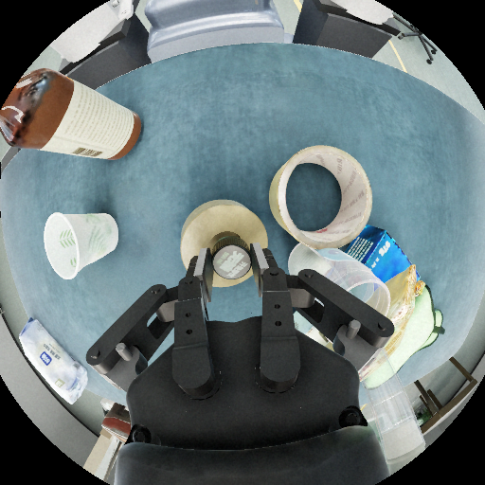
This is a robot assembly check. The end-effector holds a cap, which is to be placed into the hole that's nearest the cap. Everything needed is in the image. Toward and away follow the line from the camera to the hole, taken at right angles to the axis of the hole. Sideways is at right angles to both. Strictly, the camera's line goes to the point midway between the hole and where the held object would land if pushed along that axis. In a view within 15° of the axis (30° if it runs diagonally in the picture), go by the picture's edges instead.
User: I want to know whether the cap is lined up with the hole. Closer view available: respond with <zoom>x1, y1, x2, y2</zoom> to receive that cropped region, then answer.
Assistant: <zoom>180, 200, 280, 300</zoom>
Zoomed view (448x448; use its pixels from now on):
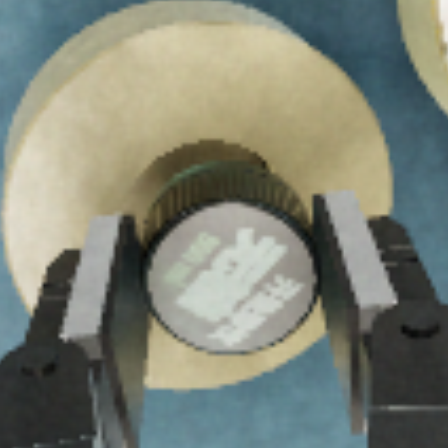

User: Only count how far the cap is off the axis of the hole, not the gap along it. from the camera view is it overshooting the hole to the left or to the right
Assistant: to the right

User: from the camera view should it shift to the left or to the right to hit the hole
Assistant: to the left

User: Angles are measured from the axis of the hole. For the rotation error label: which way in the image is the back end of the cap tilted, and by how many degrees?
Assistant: Left, 11.9°

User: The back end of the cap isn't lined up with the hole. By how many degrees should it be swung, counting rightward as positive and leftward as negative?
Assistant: +11.9°

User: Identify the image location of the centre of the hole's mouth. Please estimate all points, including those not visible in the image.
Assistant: (206, 222)

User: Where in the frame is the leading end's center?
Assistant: (227, 238)

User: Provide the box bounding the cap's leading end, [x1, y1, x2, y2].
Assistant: [142, 159, 312, 310]

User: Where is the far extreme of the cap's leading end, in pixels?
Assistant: (262, 303)

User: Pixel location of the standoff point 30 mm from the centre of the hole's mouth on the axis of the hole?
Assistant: (246, 296)

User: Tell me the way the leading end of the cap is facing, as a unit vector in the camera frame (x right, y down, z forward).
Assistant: [-0.08, -0.41, 0.91]

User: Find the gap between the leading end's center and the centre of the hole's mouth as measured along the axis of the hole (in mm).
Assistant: 8.8 mm

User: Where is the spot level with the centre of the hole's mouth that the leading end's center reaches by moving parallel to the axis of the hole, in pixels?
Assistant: (216, 219)
